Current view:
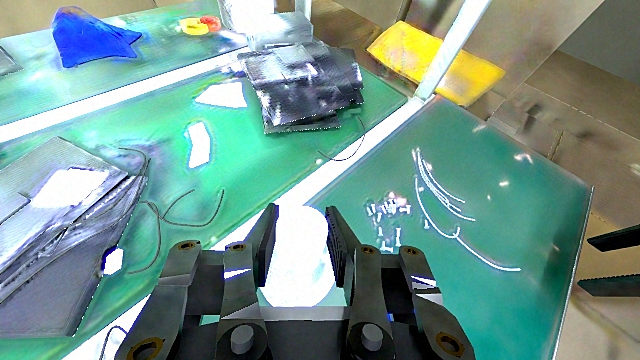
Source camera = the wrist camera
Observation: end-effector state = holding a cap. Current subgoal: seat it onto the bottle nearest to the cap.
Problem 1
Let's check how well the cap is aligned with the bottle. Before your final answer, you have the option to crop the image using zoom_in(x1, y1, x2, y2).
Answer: zoom_in(250, 200, 350, 300)
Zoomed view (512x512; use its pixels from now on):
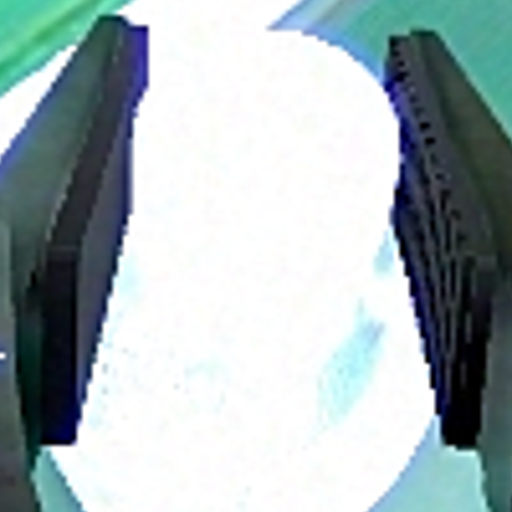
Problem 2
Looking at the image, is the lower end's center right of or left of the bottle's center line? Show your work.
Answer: Lower end at (262, 196), bottle at (268, 245)
Gap along the axis ≈ 25.7 mm
Pushed straight on, it lands at (255, 243)
Its miss has a component of 13.3 px left
Scale that way ≈ 6.28 px/mm
Offset = 13.3 / 6.28 = 2.1 mm
Answer: Left
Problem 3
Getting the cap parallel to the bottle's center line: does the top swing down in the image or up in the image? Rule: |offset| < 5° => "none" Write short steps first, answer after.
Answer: Lower end at (262, 196)
10 mm back along its center line: (266, 158)
If it were straight, that would be at (265, 174)
The difference has a component of 16.9 px up in the image
At about 7.4 px/mm, that's 16.9 / 7.4 = 2.3 mm
Its top leans asin(2.3 / 10) = 13° that way, so its lower end points down in the image
Answer: Down
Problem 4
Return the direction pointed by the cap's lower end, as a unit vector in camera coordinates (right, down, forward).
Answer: [-0.11, 0.70, 0.70]
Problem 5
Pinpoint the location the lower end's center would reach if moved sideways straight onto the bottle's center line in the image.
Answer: (277, 199)
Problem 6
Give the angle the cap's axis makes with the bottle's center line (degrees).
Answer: 13°
